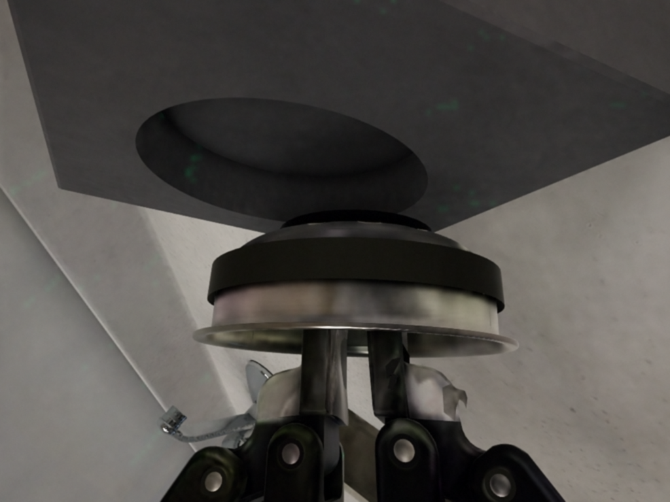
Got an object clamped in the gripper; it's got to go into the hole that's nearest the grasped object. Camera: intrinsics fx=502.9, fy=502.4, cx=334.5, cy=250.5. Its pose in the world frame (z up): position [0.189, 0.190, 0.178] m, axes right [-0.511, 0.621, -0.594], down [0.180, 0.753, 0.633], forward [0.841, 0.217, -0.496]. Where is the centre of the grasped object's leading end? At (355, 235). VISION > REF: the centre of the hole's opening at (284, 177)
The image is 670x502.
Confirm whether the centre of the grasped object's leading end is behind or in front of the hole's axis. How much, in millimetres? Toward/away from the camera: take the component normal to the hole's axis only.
Behind, 1.6 mm
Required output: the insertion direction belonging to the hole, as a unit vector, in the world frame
[0.00, -0.60, -0.80]
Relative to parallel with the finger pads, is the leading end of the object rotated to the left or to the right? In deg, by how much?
Right, 3.5°
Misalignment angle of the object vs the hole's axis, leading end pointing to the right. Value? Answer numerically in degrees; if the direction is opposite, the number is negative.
-3.8
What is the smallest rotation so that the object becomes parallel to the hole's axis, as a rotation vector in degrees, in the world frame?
[3, 2, -1]
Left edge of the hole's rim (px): (142, 160)
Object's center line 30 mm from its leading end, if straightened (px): (345, 344)
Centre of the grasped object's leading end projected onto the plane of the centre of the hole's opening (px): (360, 188)
